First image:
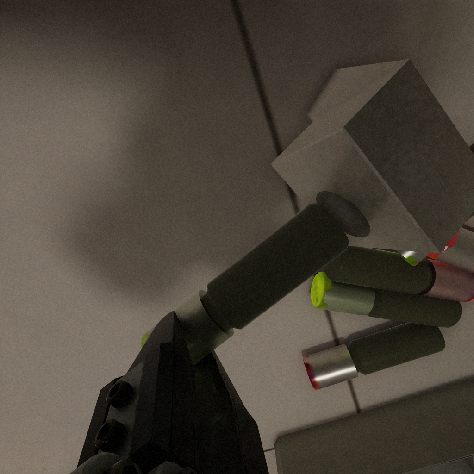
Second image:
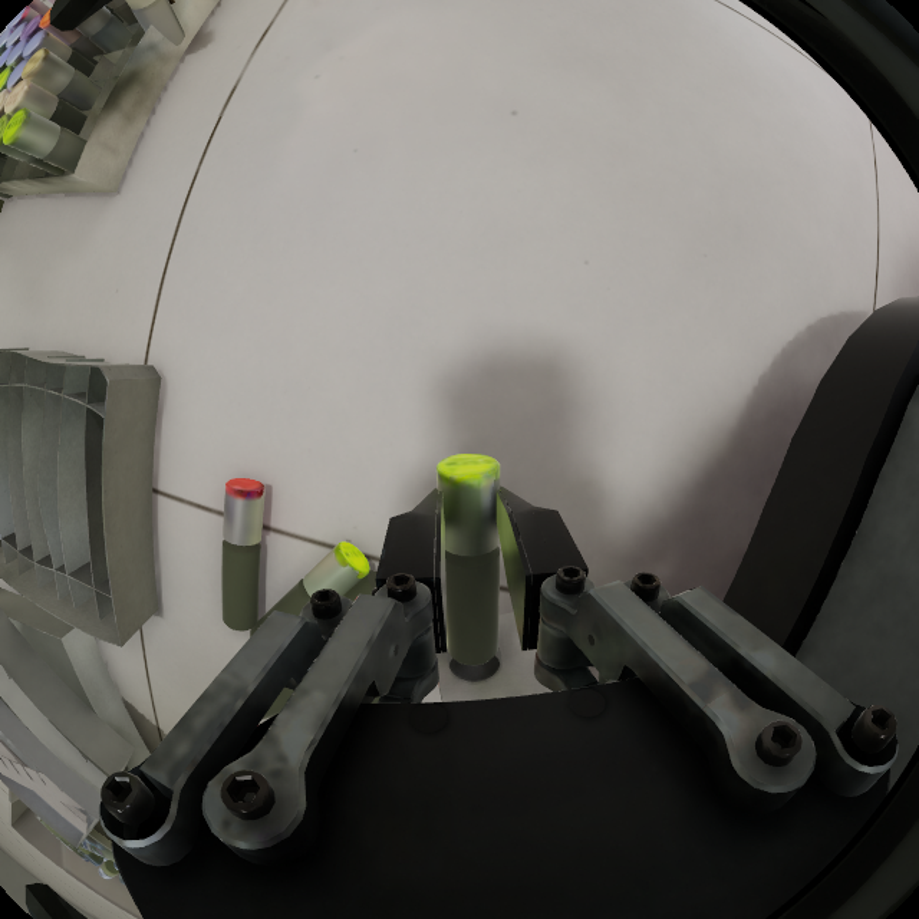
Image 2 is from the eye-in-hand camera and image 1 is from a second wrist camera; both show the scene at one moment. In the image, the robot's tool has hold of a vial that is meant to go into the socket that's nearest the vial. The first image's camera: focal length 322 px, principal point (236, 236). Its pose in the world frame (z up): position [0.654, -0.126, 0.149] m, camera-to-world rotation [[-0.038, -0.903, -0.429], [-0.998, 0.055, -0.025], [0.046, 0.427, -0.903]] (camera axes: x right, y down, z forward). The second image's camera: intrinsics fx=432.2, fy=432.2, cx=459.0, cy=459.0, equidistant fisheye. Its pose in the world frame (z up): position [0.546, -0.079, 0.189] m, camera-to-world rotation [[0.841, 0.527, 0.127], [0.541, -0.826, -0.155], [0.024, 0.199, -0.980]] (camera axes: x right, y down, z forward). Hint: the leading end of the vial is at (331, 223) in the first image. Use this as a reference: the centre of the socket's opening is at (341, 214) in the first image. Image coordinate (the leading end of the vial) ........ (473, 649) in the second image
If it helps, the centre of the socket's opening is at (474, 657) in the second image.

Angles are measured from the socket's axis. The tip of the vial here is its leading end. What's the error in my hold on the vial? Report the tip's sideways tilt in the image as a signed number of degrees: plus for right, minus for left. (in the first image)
10°
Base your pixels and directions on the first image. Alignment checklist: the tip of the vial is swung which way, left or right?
right
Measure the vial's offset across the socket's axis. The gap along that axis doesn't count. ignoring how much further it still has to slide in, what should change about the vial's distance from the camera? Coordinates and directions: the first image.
make it closer
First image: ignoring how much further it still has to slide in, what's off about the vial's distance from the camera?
it's too far
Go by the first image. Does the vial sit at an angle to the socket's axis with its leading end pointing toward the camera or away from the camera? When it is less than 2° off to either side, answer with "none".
toward
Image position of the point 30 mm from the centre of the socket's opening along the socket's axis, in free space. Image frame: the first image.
(283, 279)
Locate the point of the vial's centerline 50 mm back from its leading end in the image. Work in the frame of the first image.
(218, 310)
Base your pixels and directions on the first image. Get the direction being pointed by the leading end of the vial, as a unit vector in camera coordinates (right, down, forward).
[0.78, -0.62, -0.09]
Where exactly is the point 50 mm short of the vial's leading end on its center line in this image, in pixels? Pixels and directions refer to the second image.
(470, 542)
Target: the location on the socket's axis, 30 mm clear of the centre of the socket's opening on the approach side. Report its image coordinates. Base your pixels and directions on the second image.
(472, 618)
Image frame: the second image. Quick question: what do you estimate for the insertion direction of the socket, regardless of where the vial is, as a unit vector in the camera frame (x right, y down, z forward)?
[0.04, 0.80, 0.60]
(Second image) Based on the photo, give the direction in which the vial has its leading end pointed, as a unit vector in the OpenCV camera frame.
[0.03, 0.94, 0.34]
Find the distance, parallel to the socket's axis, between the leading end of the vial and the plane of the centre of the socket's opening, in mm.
4 mm
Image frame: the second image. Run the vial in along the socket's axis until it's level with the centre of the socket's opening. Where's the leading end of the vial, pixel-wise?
(473, 654)
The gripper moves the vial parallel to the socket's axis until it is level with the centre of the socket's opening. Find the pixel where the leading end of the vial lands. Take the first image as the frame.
(339, 215)
